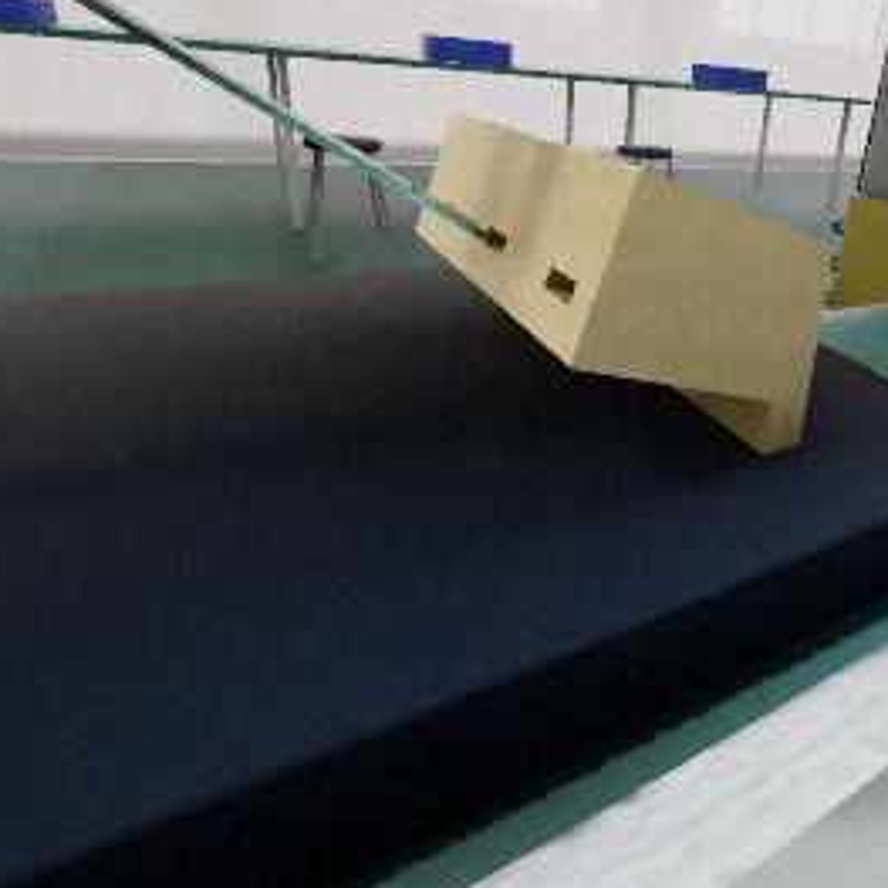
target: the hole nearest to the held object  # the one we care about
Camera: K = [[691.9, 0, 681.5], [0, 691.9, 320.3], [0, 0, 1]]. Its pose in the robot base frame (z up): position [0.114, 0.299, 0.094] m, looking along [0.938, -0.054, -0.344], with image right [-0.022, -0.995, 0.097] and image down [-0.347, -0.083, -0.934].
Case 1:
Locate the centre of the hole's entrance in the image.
(495,240)

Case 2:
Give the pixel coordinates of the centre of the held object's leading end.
(480,232)

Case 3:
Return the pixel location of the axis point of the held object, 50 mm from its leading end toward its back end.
(212,72)

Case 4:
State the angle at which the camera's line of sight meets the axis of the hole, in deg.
67.5°

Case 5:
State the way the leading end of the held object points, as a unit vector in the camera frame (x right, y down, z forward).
[0.65, 0.42, 0.63]

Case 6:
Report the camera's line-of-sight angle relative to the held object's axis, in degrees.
68.2°

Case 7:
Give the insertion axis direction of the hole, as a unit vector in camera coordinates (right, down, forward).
[0.76, 0.19, 0.63]

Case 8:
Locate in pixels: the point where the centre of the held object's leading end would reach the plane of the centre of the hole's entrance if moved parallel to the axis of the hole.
(493,235)

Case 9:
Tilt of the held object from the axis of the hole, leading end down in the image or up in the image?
down

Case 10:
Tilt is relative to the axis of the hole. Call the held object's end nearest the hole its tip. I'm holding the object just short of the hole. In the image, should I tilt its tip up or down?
Up

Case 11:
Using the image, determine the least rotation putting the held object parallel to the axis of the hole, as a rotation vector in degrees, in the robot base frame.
[-12, -8, 1]

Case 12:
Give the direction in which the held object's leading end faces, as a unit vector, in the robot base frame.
[0.43, -0.72, -0.54]

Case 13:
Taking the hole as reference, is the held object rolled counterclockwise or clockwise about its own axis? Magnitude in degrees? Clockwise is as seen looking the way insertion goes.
Can't tell exactly from this view: probably between 17.0° clockwise and 23.0° counterclockwise. I'd look again from closer, or from another side.

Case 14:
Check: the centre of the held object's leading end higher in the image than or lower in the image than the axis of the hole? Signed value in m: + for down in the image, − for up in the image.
-0.0009
